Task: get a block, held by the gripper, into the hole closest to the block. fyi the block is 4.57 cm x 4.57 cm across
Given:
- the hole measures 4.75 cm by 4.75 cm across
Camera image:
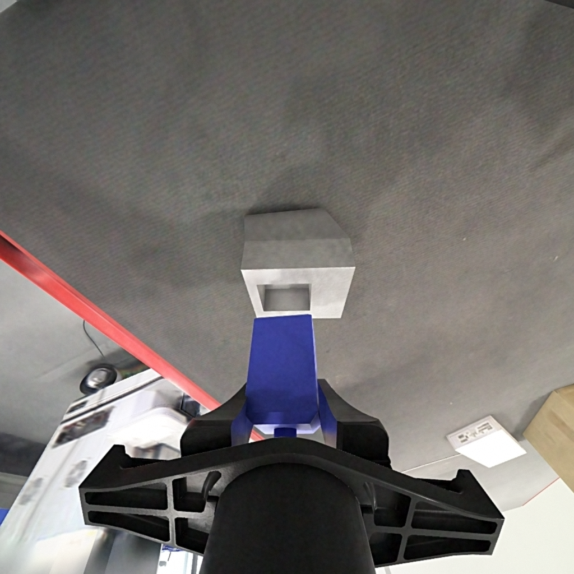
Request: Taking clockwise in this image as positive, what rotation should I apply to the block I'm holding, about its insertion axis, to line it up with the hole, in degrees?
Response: +6°
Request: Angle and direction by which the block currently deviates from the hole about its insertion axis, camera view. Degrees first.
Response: 6° counterclockwise
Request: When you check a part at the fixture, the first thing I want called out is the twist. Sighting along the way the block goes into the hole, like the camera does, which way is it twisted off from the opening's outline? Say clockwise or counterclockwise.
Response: counterclockwise
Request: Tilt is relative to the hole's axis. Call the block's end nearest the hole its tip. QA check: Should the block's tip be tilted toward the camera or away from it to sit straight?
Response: The tip should be tilted 5° toward the camera.
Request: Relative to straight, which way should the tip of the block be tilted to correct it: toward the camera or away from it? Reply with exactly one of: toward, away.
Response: toward
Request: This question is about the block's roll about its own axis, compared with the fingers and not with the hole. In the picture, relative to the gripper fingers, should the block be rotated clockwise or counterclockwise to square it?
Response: It should be rotated clockwise.
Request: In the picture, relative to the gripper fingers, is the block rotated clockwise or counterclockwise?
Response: It's rotated counterclockwise.
